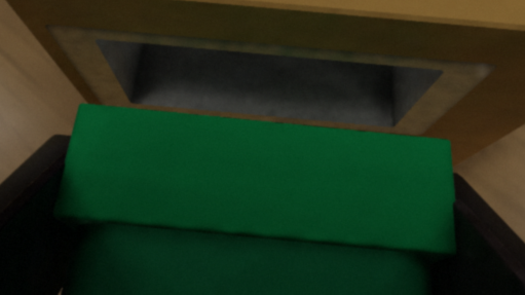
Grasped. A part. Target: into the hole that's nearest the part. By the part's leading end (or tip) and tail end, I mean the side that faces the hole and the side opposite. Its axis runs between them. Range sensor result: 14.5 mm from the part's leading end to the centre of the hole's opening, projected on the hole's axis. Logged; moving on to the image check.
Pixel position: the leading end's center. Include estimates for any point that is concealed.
(259, 151)
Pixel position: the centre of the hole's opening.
(264, 89)
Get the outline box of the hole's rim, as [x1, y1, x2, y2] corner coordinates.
[93, 38, 445, 127]
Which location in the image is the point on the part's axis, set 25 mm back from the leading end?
(248, 285)
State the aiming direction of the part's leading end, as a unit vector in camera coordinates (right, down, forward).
[0.09, -0.91, 0.41]
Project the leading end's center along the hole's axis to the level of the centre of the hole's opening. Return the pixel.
(265, 84)
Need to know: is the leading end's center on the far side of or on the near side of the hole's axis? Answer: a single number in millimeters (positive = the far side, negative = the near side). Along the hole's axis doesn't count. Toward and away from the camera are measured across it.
-2.7
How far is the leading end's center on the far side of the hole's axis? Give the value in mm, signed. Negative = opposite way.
-2.7
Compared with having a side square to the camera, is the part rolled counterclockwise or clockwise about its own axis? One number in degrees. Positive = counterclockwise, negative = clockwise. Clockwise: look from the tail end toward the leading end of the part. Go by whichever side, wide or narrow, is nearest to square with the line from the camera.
-2
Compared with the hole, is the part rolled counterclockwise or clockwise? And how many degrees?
Clockwise, 1 degree
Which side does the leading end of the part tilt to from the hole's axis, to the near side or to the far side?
Far side
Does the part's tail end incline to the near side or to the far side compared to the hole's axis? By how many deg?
Near side, 4 degrees
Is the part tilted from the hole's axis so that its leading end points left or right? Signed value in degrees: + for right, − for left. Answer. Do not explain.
0
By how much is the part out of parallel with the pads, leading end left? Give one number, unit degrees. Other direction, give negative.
0
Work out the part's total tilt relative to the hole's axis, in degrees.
4 degrees
